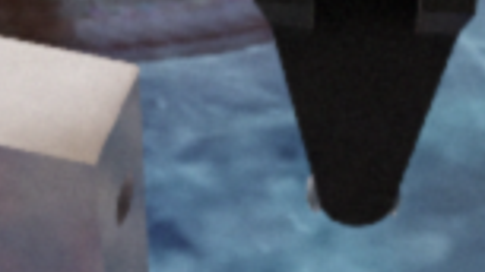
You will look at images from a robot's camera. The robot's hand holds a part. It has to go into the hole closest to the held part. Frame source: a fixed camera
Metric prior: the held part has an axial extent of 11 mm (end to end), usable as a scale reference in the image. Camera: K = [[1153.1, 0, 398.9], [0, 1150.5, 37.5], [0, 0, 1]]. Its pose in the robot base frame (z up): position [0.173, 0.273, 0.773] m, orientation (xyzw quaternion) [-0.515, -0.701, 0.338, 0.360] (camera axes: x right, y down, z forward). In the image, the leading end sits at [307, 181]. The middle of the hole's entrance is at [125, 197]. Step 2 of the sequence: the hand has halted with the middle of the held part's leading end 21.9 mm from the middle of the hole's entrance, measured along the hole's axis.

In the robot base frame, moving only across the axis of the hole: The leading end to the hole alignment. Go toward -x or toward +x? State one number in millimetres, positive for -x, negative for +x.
2.7
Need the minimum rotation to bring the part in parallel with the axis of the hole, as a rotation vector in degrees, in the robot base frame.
[2, 0, 0]
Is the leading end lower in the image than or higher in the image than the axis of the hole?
Higher
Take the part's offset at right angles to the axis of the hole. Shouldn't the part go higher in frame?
No
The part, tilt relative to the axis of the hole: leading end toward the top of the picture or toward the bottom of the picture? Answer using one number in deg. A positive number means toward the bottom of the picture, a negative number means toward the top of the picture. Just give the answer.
-2
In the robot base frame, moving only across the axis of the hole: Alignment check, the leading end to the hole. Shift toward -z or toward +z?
-z
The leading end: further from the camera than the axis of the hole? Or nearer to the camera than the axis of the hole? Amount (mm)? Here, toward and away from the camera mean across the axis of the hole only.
Nearer, 8.7 mm
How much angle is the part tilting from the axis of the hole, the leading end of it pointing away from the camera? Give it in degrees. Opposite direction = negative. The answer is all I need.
-1
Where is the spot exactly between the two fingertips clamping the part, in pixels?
[355, 221]
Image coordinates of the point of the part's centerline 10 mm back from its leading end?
[393, 201]
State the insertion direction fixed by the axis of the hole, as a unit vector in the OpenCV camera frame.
[-0.98, -0.20, 0.03]
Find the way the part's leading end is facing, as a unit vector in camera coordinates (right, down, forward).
[-0.97, -0.23, 0.02]
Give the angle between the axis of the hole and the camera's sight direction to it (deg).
77°
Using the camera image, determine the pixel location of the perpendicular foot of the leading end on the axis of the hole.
[302, 234]
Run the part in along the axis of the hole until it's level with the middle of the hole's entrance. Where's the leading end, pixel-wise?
[120, 142]
